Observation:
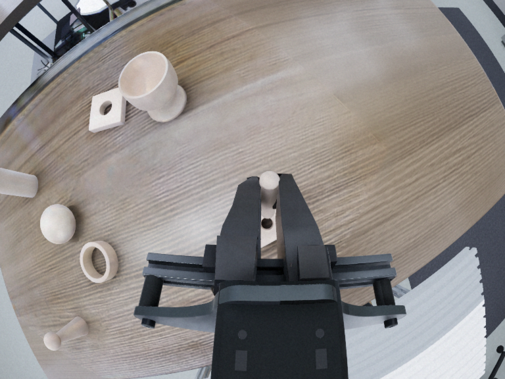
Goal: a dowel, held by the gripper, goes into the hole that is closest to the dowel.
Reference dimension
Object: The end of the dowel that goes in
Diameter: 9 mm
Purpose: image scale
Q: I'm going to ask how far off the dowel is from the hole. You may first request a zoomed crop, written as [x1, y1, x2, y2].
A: [210, 150, 310, 250]
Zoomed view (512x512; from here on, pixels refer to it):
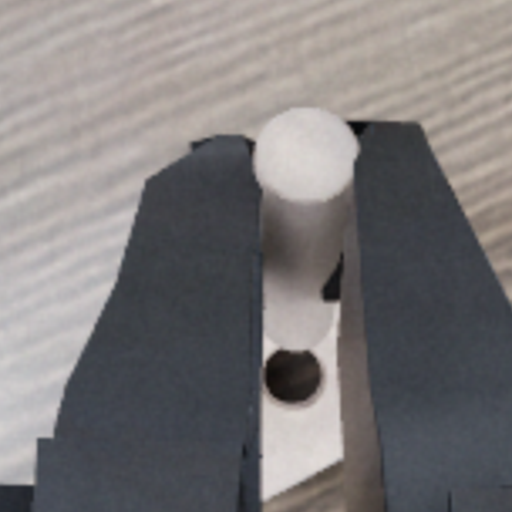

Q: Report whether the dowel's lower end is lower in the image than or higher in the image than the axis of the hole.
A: higher

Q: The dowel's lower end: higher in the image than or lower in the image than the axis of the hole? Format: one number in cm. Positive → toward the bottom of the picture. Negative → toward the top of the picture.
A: -0.9
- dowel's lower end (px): [296, 316]

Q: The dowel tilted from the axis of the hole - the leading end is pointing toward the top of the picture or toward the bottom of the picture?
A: down
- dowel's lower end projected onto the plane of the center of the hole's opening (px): [293, 320]
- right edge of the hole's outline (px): [326, 377]
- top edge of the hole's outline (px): [293, 344]
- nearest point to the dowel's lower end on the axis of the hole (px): [295, 387]
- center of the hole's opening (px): [293, 377]
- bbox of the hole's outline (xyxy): [260, 344, 326, 410]

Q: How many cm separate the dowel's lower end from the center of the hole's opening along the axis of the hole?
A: Unclear when looking along the axis: roughly 3 to 5 cm. A look from the side would help.
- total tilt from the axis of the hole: 15.7°
